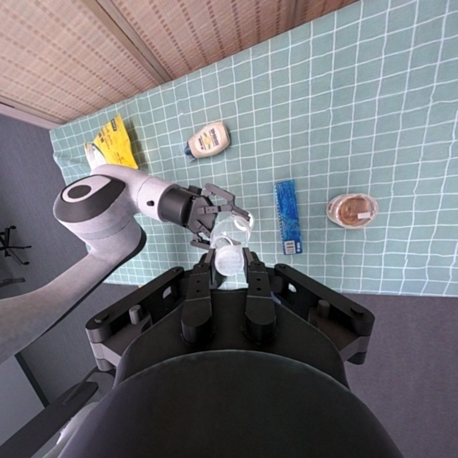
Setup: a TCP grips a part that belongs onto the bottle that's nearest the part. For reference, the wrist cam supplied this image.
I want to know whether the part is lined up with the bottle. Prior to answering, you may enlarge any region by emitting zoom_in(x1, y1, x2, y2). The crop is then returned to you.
zoom_in(200, 180, 300, 280)
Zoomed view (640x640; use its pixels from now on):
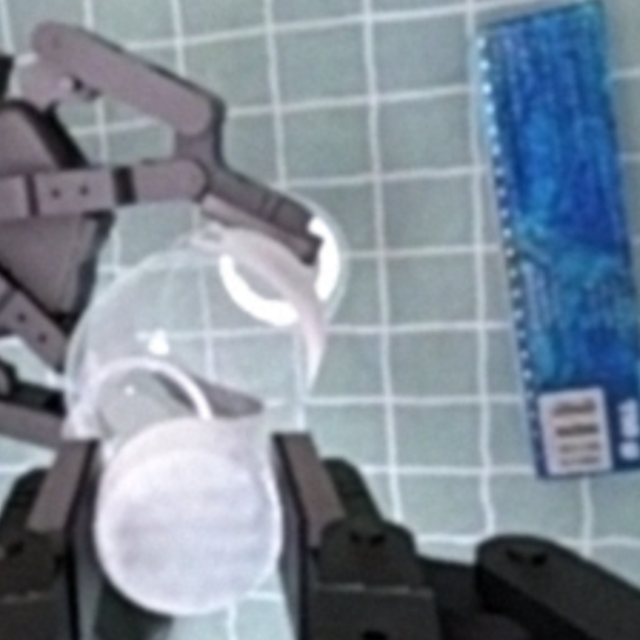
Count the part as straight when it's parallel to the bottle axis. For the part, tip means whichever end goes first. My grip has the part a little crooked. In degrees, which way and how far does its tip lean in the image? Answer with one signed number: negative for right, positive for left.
15°
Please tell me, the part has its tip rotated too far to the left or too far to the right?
Too far to the left.
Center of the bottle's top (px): (122, 450)
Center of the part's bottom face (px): (187, 495)
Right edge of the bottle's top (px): (186, 457)
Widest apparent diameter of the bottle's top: 132 px
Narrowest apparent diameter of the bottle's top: 116 px
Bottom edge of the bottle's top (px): (123, 511)
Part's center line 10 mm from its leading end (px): (188, 525)
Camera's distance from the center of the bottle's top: 18.3 cm
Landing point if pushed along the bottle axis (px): (212, 454)
